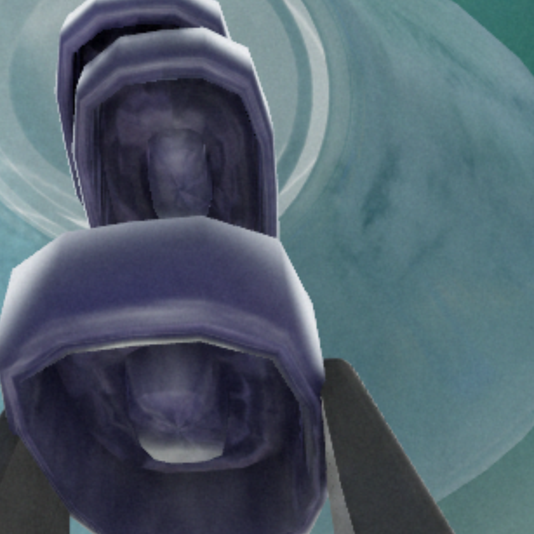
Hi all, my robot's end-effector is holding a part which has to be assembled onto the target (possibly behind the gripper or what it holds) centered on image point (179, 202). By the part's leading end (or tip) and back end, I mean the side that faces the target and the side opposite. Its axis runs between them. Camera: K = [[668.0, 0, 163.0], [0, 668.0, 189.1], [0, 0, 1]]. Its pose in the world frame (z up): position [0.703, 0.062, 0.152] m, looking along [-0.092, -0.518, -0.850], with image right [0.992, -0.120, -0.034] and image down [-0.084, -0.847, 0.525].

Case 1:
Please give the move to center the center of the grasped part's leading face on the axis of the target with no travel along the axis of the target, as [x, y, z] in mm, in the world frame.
[-0.4, 0.5, 0.0]
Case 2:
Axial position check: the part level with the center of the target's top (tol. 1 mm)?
No
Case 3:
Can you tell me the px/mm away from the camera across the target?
5.2
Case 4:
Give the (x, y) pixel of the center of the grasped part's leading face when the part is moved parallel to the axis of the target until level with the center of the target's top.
[182, 204]
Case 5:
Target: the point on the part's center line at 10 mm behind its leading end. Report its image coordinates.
[178, 438]
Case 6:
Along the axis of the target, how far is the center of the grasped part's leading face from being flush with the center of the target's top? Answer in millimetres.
33.6 mm
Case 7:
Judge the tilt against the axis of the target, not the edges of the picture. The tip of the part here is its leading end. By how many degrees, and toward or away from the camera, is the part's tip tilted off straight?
10 degrees, toward the camera.
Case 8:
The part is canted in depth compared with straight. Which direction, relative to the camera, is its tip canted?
Toward the camera
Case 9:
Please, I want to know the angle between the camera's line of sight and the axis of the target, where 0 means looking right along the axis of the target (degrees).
33 degrees
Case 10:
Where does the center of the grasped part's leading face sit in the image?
[178, 359]
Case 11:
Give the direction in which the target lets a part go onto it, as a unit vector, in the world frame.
[0.00, 0.00, -1.00]
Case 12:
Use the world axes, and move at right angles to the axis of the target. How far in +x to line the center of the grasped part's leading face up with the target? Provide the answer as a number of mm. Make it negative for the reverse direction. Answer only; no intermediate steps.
-0.4
